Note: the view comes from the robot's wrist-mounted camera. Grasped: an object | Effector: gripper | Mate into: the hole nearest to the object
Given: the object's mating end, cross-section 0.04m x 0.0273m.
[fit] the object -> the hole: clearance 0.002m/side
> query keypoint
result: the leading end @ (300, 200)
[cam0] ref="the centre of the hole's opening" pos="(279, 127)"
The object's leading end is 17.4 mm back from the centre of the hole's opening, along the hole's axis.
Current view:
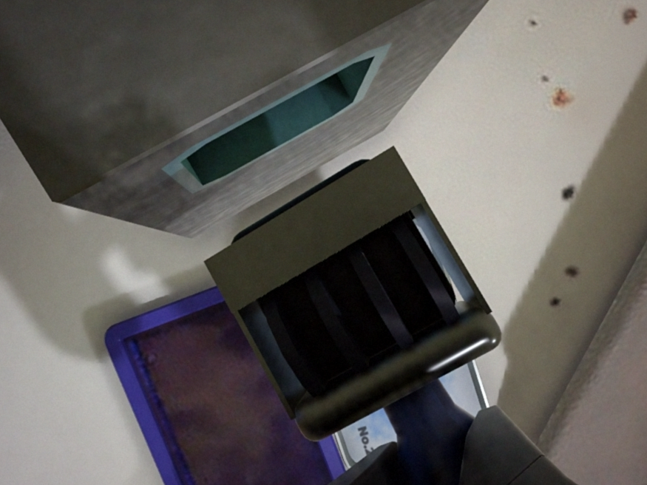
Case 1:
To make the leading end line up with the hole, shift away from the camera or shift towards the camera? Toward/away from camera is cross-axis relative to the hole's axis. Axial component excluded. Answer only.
away
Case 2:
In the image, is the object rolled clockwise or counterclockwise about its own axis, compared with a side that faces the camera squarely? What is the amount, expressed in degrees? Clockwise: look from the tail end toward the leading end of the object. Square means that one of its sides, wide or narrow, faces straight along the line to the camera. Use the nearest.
counterclockwise, 6 degrees
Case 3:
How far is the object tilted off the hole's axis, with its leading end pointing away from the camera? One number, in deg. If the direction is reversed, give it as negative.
+9
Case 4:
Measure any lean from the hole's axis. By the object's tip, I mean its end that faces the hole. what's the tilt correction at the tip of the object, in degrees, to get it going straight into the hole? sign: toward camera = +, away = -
+9°
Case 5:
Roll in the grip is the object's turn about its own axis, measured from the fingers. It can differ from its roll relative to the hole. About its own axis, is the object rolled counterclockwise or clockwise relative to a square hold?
clockwise
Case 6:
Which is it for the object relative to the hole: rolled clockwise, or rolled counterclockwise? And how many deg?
counterclockwise, 12 degrees
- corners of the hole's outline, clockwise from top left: (177, 159), (377, 50), (351, 105), (204, 187)
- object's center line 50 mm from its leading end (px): (425, 419)
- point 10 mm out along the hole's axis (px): (301, 167)
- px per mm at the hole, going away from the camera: 1.1
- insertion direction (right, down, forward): [-0.50, -0.86, -0.07]
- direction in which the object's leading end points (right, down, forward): [-0.49, -0.87, 0.08]
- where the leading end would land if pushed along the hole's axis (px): (257, 125)
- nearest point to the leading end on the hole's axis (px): (318, 195)
